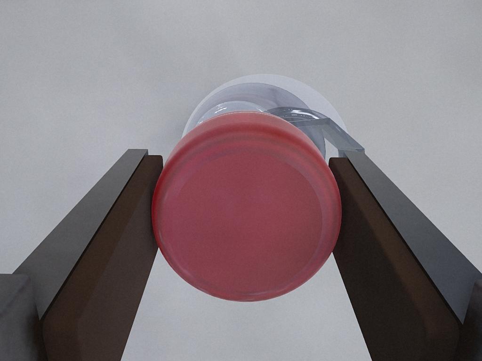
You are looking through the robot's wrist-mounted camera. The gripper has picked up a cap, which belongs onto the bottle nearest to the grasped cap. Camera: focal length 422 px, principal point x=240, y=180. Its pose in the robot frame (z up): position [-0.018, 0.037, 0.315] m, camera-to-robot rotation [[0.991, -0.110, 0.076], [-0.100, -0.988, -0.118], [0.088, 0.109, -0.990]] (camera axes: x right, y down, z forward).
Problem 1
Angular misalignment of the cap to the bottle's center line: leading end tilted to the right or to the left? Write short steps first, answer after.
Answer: Leading end at x=245, y=189
10 mm back along its center line: x=245, y=207
If it were straight, that would be at x=250, y=196
The difference has a component of 4.6 px to the left
At about 5.61 px/mm, that's 4.6 / 5.61 = 0.8 mm
Its back end leans asin(0.8 / 10) = 5° that way, so its leading end points to the right
Final answer: right
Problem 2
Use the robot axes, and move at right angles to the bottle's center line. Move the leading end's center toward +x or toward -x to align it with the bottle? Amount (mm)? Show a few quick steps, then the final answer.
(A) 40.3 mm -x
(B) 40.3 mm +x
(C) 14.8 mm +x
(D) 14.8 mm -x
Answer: Move to the right ≈ 14.8 mm, along [0.99, -0.10, 0.00]
Move toward the bottom of the picture ≈ -1.4 mm, along [-0.10, -0.99, 0.00]
x: 14.8 × 0.99 + -1.4 × -0.1 = 14.8 mm
Final answer: C
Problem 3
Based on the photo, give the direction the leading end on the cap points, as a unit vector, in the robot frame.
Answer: [0.10, 0.19, -0.98]
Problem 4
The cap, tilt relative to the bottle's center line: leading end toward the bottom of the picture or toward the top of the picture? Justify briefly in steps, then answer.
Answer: Leading end at x=245, y=189
10 mm back along its center line: x=245, y=207
If it were straight, that would be at x=250, y=196
The difference has a component of 11.0 px toward the bottom of the picture
At about 5.57 px/mm, that's 11.0 / 5.57 = 2.0 mm
Its back end leans asin(2.0 / 10) = 12° that way, so its leading end points toward the top of the picture
Final answer: up
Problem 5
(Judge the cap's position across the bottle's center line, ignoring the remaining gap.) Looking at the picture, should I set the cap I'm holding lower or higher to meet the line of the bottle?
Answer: higher
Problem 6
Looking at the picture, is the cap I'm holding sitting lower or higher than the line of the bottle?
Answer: lower
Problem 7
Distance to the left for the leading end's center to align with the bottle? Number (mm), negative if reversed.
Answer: -14.8
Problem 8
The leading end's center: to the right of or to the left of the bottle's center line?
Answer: left
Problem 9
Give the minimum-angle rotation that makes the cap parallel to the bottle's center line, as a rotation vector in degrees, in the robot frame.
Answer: [-11, 6, 0]
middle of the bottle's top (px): x=310, y=178
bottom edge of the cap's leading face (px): x=244, y=259
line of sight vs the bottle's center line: 16 degrees
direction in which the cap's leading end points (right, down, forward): [0.00, -0.30, 0.95]
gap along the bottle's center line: 6.1 mm
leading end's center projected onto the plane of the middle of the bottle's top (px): x=242, y=185
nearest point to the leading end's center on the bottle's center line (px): x=317, y=181
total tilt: 12 degrees
